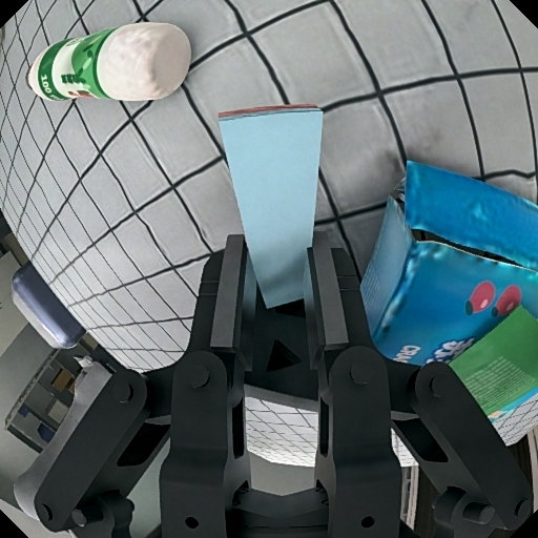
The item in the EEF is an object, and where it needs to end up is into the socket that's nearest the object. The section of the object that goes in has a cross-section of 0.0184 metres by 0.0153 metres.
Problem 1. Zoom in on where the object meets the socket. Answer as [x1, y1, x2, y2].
[210, 90, 440, 320]
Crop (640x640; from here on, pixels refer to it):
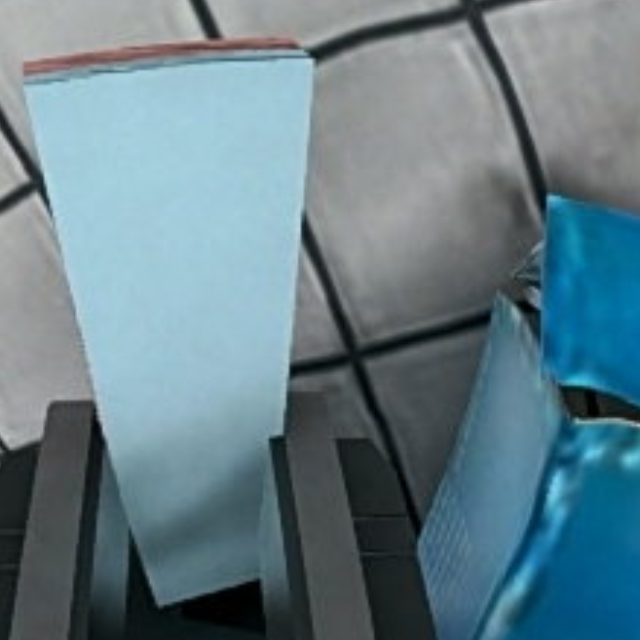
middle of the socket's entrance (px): (240, 578)
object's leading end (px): (197, 545)
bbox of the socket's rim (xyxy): [163, 523, 311, 639]
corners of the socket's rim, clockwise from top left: (190, 523), (311, 546), (294, 639), (163, 612)
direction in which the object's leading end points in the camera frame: [0.06, 0.44, 0.89]
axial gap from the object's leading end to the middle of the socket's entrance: 0.0036 m
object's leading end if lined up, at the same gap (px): (241, 565)
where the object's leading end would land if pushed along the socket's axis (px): (197, 558)
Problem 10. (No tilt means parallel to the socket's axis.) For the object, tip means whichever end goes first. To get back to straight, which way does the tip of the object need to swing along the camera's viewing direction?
Toward the camera
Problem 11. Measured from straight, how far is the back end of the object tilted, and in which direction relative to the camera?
11.9°, toward the camera
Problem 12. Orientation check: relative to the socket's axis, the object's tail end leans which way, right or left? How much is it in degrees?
right, 0.2°
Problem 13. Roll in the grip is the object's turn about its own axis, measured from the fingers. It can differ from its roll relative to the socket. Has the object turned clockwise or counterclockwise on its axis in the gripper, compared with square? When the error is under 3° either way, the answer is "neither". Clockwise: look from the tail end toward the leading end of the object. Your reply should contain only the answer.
counterclockwise
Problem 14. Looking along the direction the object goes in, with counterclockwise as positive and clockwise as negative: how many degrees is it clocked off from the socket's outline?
29.9°
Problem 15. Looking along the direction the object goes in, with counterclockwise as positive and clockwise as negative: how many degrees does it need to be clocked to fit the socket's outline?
-29.9°
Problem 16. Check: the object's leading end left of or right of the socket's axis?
left
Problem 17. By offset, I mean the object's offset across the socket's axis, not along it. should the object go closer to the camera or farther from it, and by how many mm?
closer to the camera, 3.4 mm
